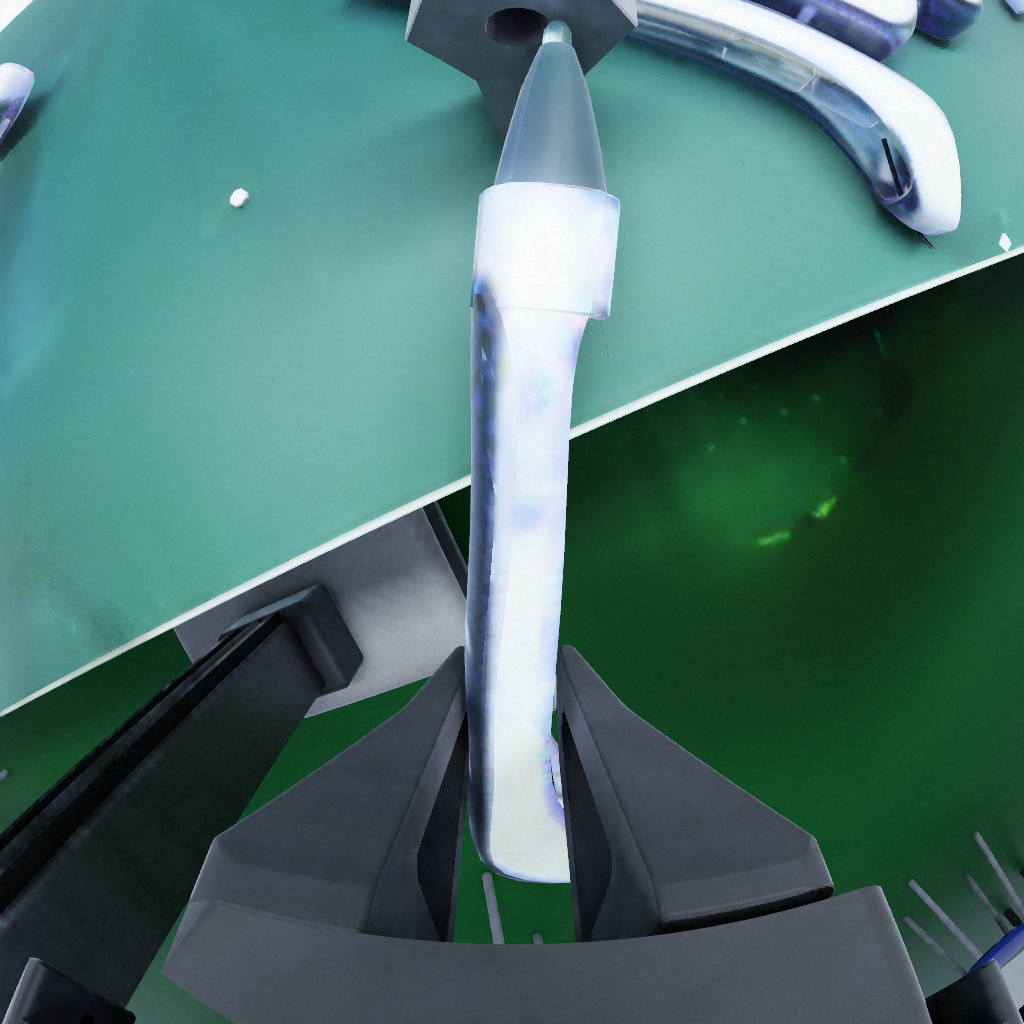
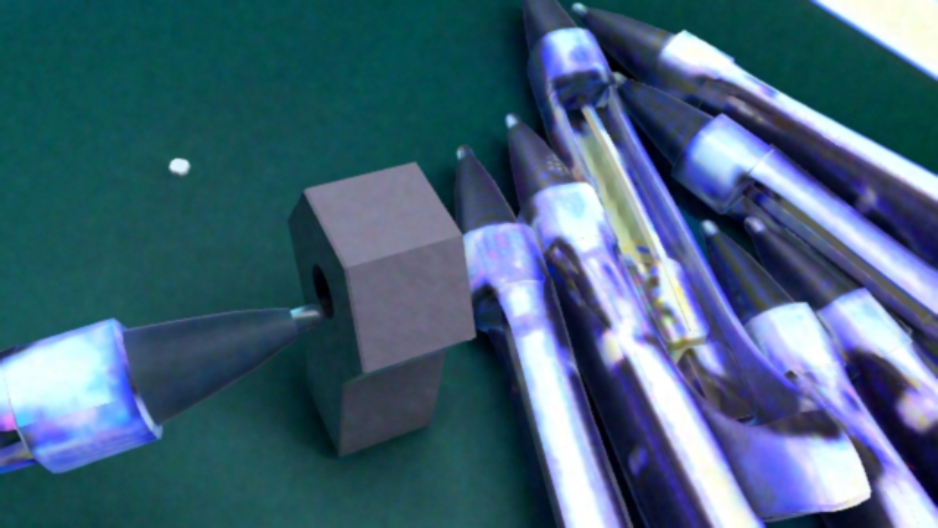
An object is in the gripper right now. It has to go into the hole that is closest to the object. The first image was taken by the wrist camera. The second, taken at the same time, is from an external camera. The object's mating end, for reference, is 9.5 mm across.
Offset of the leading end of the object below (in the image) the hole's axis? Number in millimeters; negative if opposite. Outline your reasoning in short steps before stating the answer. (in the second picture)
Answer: Leading end at (323,311), hole at (322,291)
Gap along the axis ≈ 2.6 mm
Pushed straight in, it lands at (336,307)
Its miss has a component of 18.8 px down in the image
Scale that way ≈ 5.43 px/mm
Offset = 18.8 / 5.43 = 3.5 mm
Answer: +3.5
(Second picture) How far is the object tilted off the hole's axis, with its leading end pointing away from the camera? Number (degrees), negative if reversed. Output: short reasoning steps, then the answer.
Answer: If it were straight, the object would be seen about 77° from end-on
It's seen about 86° from end-on
Its rear end leans 86 - 77 = 9° farther from the camera, so its leading end points closer to the camera
Answer: -9
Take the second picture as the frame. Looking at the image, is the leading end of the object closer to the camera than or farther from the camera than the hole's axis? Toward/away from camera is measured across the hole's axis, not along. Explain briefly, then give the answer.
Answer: The second picture: leading end at (323,311), hole at (322,291)
The first picture: leading end at (557,24), hole at (518,28)
Let g be the gap along the axis, d the offset away from the second picture's camera, and s the offset downward in the second picture
s ≈ 3.5 mm
In the second picture it looks 0.9 mm out along the axis: 0.97 g + 0.23 d = 0.9
In the first picture it looks 6.3 mm across the axis (right is positive): -0.47 d + 0.88 s = 6.3
Solving: g = 2.6 mm, d = -6.9 mm
Answer: closer
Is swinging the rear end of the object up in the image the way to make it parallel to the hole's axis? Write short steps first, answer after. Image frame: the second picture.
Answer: Leading end at (323,311)
50 mm back along its center line: (41,422)
If it were straight, that would be at (26,400)
The difference has a component of 27.0 px down in the image
At about 6.12 px/mm, that's 27.0 / 6.12 = 4.4 mm
Its rear end leans asin(4.4 / 50) = 5° that way, so its leading end points up in the image
Answer: yes
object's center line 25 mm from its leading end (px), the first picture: (556,152)
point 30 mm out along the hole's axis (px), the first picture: (513,166)
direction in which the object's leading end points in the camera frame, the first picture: [0.02, -0.94, -0.34]
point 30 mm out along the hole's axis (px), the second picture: (161,338)
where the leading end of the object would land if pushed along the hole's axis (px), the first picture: (557,14)
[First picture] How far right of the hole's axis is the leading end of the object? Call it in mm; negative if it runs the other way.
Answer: +6.5
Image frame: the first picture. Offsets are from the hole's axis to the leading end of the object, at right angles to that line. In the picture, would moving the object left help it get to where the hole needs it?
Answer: Yes
